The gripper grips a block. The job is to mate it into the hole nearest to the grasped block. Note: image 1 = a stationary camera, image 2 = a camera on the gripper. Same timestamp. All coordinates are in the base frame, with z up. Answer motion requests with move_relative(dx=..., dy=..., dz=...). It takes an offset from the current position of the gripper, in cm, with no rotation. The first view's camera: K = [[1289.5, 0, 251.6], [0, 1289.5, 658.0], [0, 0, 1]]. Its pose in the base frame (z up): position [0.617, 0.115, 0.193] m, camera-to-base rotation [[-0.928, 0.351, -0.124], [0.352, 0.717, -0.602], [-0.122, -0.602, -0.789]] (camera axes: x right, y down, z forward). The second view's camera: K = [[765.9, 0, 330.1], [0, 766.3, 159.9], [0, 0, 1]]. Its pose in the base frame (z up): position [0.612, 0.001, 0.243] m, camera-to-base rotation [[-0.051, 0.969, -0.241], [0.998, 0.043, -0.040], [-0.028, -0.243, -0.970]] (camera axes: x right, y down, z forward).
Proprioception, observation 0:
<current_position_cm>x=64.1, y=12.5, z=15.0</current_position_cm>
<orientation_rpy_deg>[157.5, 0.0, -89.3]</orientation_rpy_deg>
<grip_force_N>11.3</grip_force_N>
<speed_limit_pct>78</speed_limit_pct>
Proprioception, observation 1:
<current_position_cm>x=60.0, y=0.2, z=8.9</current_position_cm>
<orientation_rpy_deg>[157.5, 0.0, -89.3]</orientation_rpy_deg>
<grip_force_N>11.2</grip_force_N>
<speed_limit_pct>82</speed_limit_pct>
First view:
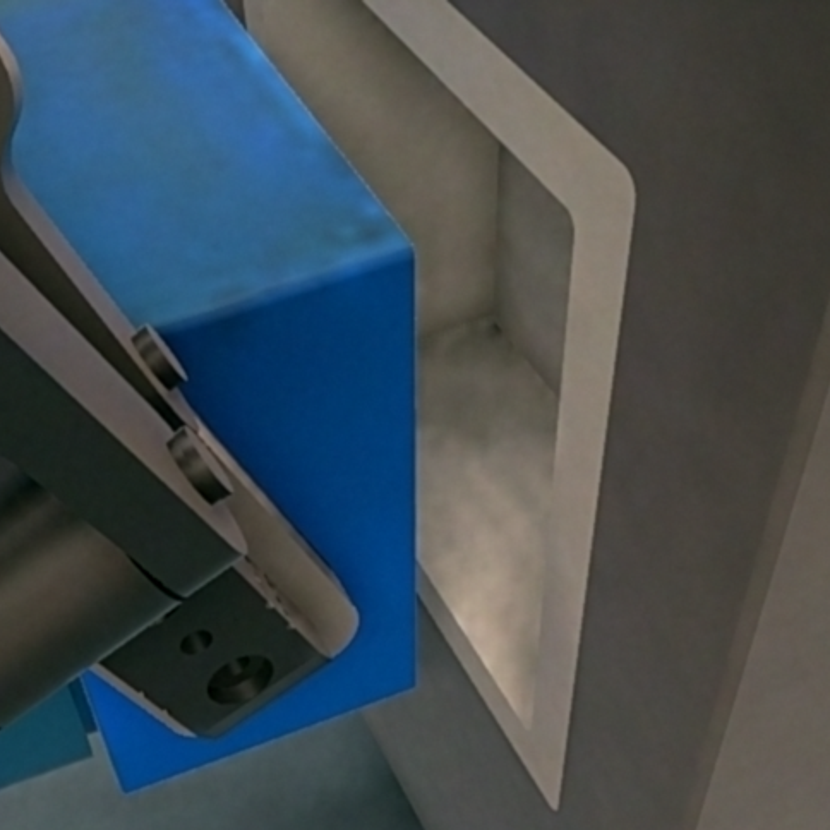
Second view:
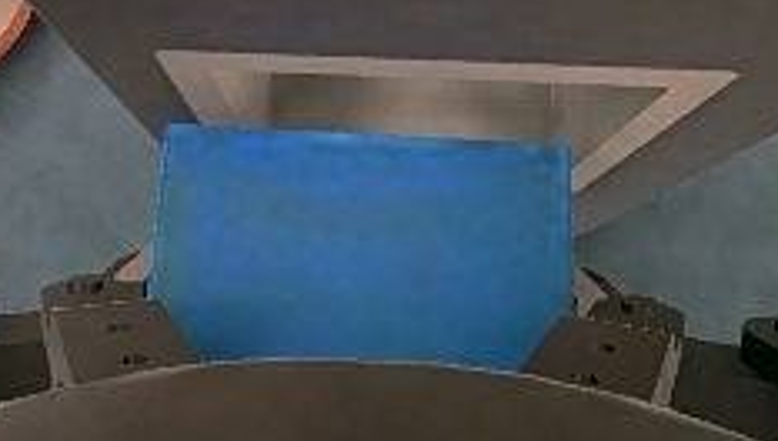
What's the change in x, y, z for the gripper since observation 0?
x=-4.1, y=-12.3, z=-6.1
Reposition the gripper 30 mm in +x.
move_relative(dx=3.0, dy=0.0, dz=0.0)
